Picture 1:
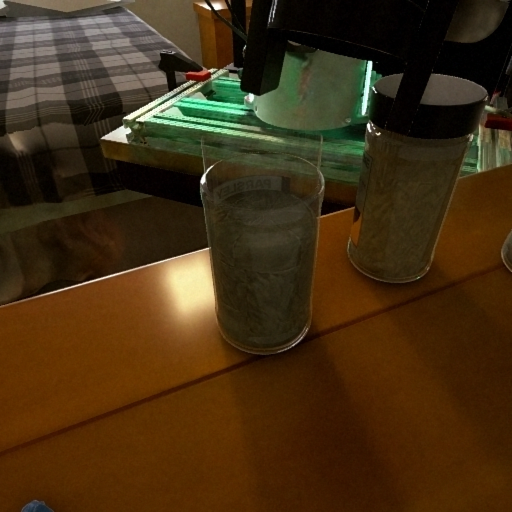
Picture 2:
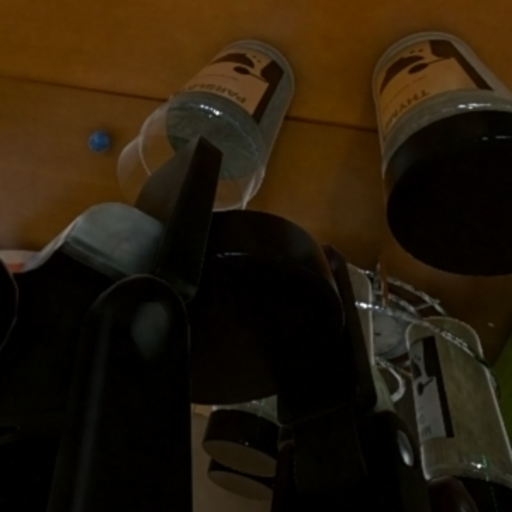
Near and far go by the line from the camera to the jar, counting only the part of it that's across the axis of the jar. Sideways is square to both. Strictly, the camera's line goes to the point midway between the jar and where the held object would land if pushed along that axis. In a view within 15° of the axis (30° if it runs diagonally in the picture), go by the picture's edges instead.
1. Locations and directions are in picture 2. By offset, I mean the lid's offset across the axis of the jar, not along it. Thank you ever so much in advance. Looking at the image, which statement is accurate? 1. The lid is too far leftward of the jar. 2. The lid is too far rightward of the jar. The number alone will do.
2
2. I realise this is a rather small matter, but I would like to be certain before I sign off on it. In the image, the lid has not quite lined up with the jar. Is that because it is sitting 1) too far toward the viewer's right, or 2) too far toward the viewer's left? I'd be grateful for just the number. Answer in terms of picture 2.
1
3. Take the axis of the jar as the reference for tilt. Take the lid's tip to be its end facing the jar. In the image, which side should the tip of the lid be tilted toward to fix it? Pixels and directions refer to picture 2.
Right
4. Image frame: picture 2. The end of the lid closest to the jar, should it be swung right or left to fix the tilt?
It should be swung right.
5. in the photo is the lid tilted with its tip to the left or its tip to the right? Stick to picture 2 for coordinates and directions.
left
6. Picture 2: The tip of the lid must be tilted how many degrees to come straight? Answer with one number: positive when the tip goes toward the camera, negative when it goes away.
+14°
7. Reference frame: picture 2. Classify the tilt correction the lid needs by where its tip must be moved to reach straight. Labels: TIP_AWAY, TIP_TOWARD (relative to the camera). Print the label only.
TIP_TOWARD
